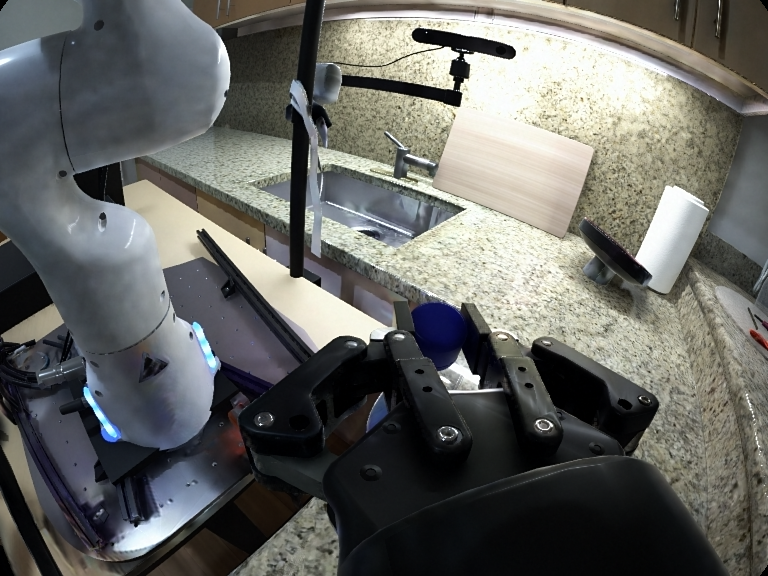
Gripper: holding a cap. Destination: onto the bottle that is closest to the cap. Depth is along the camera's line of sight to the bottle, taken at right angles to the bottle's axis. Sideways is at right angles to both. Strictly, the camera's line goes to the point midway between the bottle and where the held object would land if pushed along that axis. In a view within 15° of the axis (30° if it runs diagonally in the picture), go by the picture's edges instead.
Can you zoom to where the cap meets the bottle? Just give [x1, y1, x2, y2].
[370, 290, 510, 430]
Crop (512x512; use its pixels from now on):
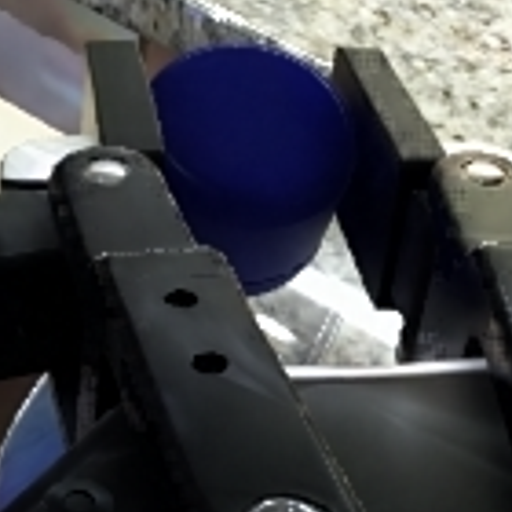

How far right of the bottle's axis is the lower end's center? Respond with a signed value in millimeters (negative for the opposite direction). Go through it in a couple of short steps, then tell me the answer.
Lower end at (224, 209), bottle at (263, 297)
Gap along the axis ≈ 13.6 mm
Pushed straight on, it lands at (205, 270)
Its miss has a component of 64.1 px left
Scale that way ≈ 6.52 px/mm
Offset = 64.1 / 6.52 = 9.8 mm
Answer: -9.8

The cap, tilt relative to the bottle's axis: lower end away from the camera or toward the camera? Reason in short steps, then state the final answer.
If it were straight, the cap would be seen about 47° from end-on
It's seen about 35° from end-on
Its top leans 47 - 35 = 12° toward the camera, so its lower end points away from the camera
Answer: away

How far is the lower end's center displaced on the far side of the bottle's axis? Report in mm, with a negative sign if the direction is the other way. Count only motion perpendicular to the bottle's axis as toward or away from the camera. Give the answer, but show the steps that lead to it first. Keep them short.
Lower end at (224, 209), bottle at (263, 297)
Gap along the axis ≈ 13.6 mm
Pushed straight on, it lands at (205, 270)
Its miss has a component of 6.7 px away from the camera
Scale that way ≈ 4.76 px/mm
Offset = 6.7 / 4.76 = 1.4 mm
Answer: +1.4

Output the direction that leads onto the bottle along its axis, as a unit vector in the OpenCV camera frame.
[-0.13, 0.81, 0.58]

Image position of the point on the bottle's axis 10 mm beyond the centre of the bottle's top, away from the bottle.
(280, 254)

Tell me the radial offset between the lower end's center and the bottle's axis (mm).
9.9 mm
